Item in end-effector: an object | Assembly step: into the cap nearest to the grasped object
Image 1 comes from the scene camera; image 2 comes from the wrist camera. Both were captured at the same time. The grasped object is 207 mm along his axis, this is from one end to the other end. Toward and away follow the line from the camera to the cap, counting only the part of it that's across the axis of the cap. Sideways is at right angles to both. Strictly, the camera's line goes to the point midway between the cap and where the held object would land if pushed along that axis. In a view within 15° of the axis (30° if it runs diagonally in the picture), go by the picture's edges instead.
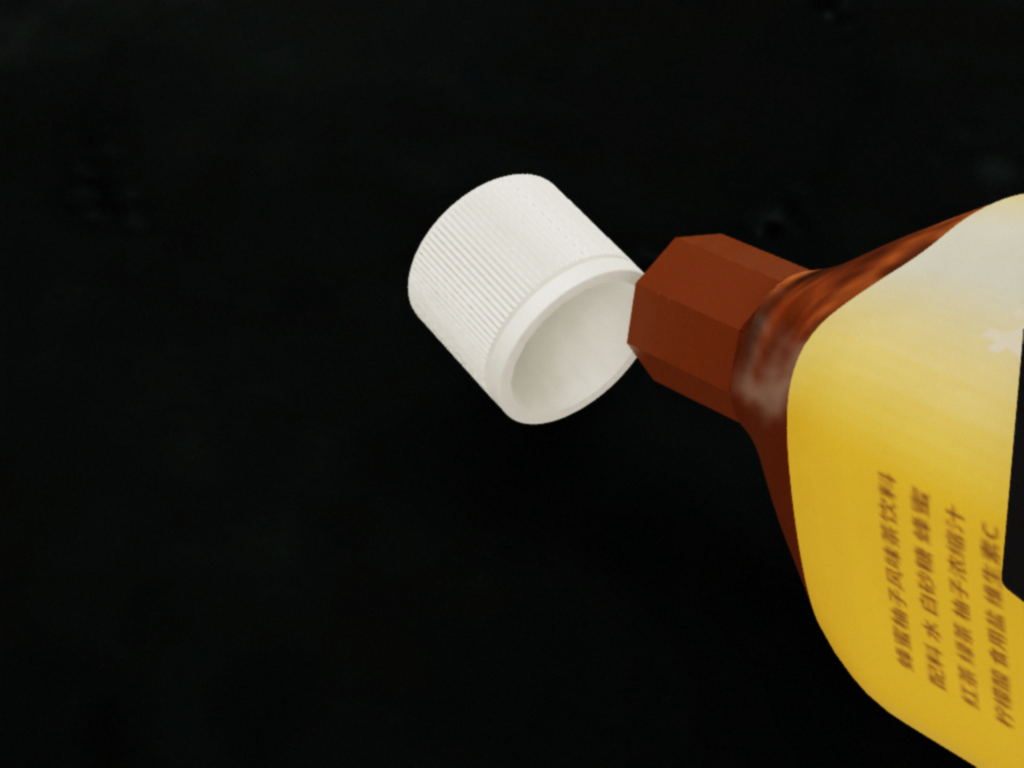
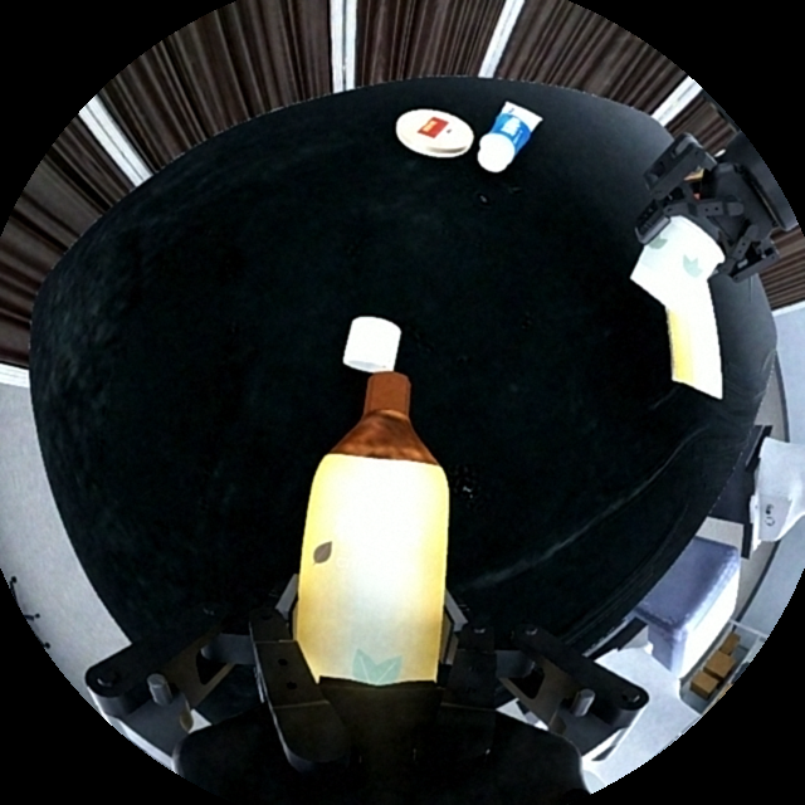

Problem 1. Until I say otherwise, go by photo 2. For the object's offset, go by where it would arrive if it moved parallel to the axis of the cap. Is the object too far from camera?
No
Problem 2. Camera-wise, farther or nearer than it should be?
Nearer
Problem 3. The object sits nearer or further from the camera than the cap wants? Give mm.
Nearer, 7.2 mm.
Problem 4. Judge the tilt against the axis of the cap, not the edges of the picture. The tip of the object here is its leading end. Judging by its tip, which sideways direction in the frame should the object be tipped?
Right
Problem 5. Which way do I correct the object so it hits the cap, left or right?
left
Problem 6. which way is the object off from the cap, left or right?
right
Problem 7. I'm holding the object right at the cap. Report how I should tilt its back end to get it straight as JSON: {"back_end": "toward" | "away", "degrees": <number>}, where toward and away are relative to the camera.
{"back_end": "away", "degrees": 20}
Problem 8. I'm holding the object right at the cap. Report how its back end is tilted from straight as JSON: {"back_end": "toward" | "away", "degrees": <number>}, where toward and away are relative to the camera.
{"back_end": "toward", "degrees": 20}
